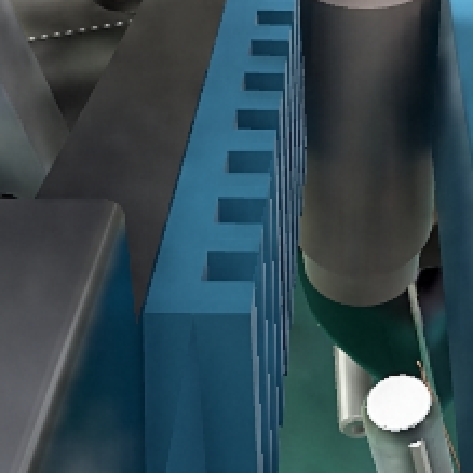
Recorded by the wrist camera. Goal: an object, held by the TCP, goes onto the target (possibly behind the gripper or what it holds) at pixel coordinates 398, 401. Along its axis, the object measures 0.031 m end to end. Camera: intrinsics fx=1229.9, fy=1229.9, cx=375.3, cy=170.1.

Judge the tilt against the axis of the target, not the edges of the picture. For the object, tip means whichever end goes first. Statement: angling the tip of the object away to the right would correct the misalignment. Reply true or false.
true
